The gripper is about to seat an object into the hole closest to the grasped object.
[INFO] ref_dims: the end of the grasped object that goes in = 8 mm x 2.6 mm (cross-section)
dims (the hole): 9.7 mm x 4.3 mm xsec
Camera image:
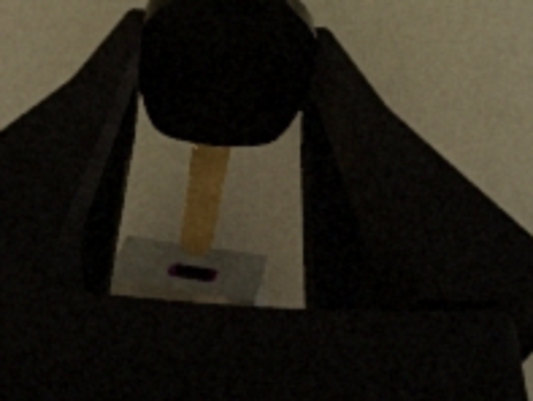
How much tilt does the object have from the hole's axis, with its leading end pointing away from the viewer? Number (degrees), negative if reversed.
12
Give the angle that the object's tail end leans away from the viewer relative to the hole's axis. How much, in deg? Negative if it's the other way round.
-12
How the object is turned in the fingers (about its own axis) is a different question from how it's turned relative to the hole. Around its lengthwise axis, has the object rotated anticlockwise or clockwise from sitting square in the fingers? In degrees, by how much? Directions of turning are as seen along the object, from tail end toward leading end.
Hard to tell from this view: somewhere between 3° clockwise and 29° anticlockwise. I'd look again from closer, or from another side.
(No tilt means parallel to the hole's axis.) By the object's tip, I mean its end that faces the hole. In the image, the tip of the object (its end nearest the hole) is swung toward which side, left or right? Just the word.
left
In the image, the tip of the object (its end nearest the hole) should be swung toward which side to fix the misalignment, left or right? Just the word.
right
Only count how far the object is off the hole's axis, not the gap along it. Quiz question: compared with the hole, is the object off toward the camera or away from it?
Toward it
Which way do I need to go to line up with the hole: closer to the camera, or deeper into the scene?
Deeper into the scene.
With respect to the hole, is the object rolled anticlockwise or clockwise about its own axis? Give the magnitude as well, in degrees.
Unclear from this view: probably between 5° clockwise and 27° anticlockwise. I'd look again from closer, or from another side.
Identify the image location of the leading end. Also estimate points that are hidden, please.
(194, 254)
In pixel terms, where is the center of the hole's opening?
(192, 272)
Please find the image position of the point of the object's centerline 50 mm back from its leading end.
(220, 92)
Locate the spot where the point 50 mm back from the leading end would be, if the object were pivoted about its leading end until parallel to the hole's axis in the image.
(190, 64)
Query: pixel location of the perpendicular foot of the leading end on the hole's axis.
(191, 248)
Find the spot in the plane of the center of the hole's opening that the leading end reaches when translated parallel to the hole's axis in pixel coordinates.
(194, 278)
